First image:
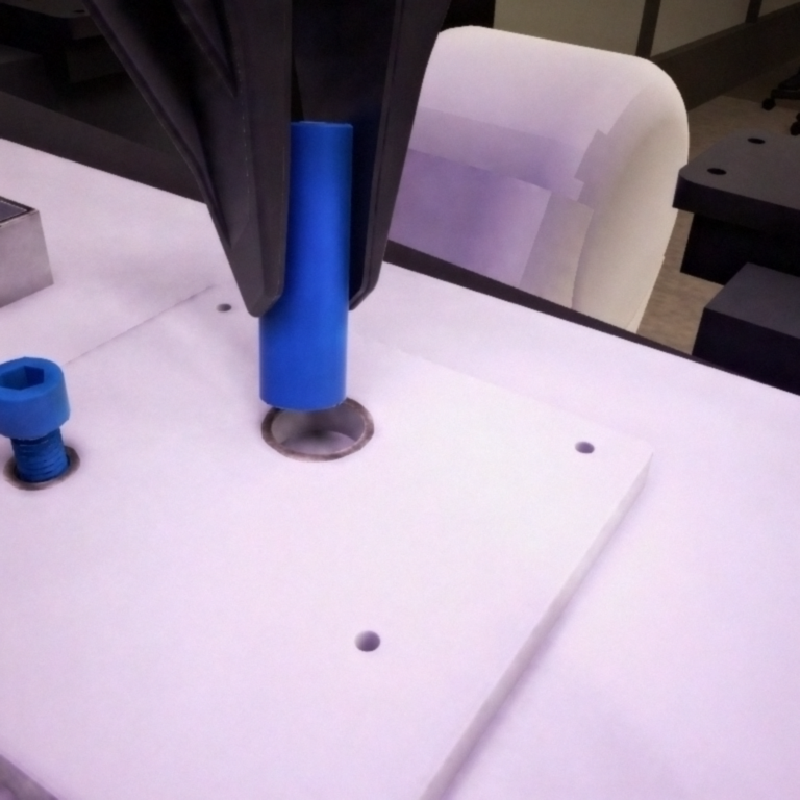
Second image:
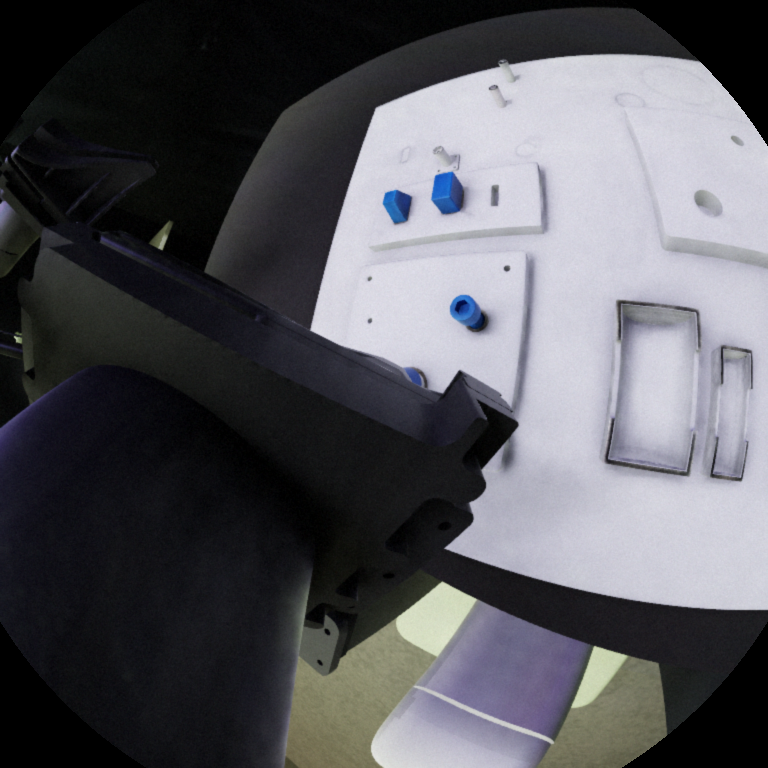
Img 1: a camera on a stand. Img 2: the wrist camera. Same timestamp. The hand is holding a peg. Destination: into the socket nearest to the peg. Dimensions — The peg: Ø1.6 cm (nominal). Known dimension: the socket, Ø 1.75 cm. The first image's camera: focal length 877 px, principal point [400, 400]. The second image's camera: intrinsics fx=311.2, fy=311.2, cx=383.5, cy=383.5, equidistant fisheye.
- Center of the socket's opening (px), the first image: [318, 425]
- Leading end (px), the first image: [303, 397]
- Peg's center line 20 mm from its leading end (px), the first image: [304, 291]
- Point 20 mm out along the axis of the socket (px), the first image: [316, 334]
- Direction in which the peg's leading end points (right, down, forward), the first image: [-0.04, 0.95, 0.31]
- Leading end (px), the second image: [407, 382]
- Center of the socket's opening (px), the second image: [409, 387]
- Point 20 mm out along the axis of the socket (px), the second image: [388, 381]
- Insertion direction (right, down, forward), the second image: [0.58, 0.15, 0.80]
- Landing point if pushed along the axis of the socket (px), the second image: [413, 384]
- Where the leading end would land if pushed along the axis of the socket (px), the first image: [303, 425]

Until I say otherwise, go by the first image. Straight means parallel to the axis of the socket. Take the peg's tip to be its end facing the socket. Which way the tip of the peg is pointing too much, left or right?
It points too much to the left.

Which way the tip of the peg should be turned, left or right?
It should be turned to the right.

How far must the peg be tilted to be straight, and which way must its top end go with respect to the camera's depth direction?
16.5 degrees, top end toward the camera

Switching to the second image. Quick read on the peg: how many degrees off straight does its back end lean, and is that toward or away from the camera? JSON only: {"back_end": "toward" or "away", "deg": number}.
{"back_end": "toward", "deg": 10.5}

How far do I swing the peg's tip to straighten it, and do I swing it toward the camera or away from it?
10.5°, toward the camera
